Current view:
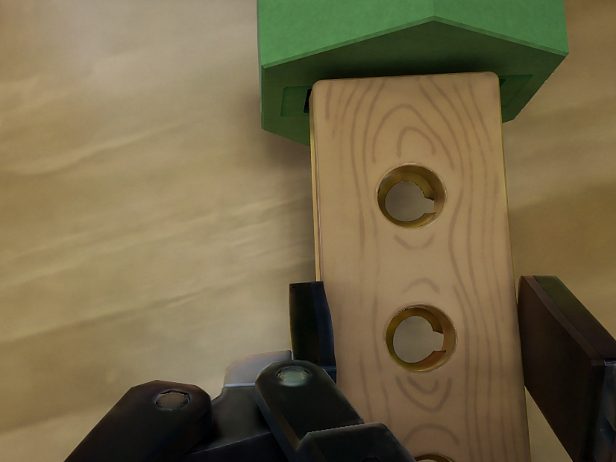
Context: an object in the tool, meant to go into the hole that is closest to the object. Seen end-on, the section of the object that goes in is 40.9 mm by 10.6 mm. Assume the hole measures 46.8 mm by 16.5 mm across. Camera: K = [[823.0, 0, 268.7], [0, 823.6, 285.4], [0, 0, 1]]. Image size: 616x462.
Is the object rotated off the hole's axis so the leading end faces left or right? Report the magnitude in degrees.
0.6 degrees right

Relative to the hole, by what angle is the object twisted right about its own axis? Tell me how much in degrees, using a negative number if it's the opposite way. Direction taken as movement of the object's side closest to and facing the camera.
-0.9

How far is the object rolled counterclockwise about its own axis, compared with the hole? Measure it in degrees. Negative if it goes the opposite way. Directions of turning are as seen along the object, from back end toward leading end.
0.9

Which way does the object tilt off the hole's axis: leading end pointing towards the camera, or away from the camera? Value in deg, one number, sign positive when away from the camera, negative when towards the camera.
0.3

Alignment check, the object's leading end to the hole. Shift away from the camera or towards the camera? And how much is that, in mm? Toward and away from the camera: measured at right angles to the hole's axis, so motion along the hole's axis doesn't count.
15.9 mm away

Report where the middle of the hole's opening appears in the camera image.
[401, 96]

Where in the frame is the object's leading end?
[400, 78]

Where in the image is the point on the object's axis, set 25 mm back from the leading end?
[407, 186]

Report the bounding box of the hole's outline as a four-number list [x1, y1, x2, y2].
[303, 78, 506, 113]

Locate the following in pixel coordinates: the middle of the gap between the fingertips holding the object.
[417, 318]

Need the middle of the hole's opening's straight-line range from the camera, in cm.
20.7 cm

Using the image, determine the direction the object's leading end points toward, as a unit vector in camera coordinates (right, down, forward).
[-0.04, -0.99, 0.17]

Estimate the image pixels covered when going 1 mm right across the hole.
4.2

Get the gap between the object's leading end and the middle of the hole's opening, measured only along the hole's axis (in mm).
2.1

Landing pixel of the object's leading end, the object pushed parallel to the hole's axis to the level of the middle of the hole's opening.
[399, 69]
